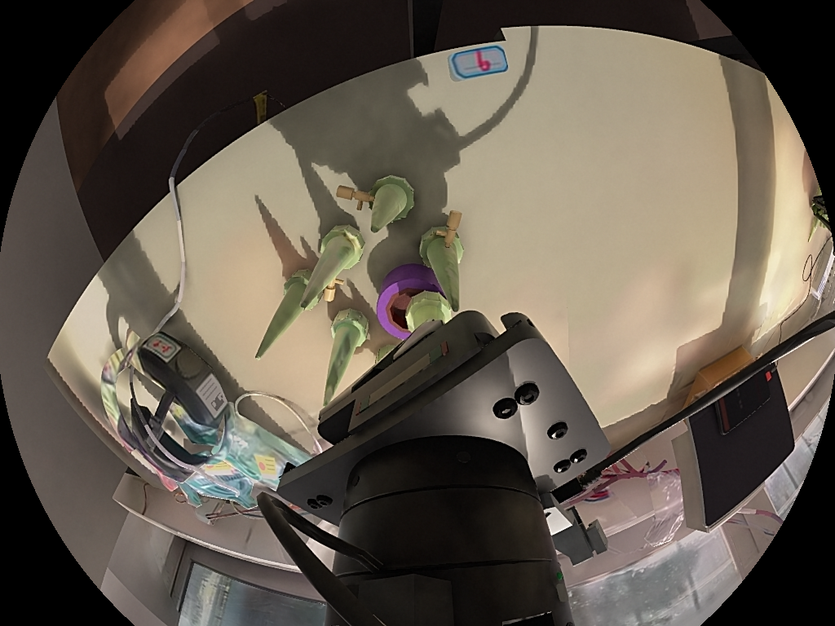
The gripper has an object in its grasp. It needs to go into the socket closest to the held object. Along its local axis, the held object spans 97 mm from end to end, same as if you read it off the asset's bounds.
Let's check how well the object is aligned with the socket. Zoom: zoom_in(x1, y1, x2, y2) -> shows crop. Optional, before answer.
zoom_in(360, 240, 490, 370)
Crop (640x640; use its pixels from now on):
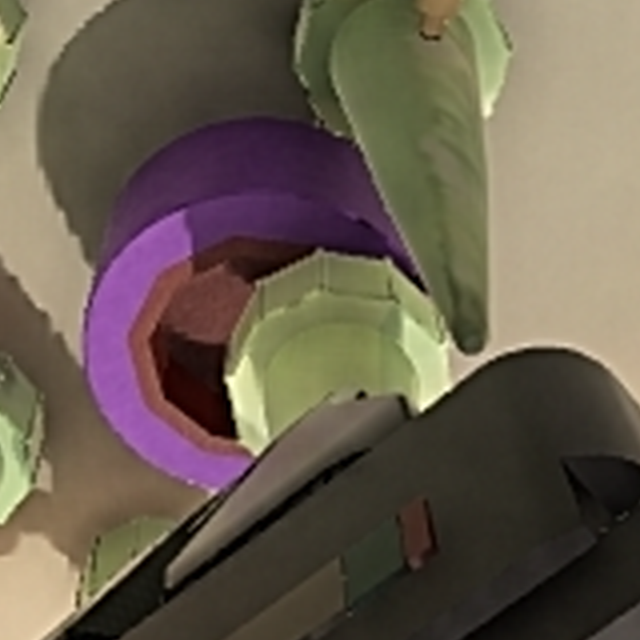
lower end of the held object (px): (337, 351)
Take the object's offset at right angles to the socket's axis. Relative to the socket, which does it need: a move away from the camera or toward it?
away
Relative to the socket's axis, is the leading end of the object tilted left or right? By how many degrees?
0 degrees
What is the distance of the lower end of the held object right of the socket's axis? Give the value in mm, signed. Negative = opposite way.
11.7
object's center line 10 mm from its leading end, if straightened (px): (340, 387)
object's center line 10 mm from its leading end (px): (339, 379)
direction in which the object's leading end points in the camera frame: [0.01, -0.39, 0.92]
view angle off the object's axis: 23 degrees
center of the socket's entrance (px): (259, 353)
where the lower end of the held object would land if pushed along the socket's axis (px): (336, 336)
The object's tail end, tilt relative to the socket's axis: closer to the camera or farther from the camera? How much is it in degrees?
8 degrees closer
